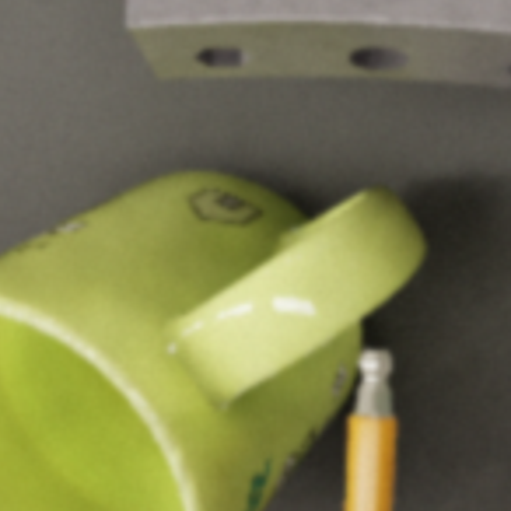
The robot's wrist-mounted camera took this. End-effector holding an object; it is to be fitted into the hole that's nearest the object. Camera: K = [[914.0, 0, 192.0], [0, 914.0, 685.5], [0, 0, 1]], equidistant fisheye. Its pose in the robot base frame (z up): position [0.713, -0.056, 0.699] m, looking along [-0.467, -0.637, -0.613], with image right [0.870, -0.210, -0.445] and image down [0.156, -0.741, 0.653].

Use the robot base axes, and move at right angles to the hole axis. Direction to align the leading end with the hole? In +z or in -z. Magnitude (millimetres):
+z, 1 mm
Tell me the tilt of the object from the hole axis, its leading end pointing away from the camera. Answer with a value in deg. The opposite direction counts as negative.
-6
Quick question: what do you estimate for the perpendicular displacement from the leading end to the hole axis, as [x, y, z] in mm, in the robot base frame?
[0.6, 0.7, 1.3]
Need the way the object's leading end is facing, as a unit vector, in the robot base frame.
[0.03, 0.92, -0.38]
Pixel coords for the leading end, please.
(375, 349)
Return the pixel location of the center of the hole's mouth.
(379, 59)
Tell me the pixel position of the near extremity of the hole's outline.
(379, 47)
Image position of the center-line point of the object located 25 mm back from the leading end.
(370, 499)
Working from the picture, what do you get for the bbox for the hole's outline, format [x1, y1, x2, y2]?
[348, 47, 409, 70]
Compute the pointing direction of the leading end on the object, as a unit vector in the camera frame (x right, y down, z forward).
[0.00, -0.93, -0.37]
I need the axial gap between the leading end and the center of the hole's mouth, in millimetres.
51 mm
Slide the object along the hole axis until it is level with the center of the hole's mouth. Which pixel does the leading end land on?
(378, 62)
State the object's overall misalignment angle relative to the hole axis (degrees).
6°
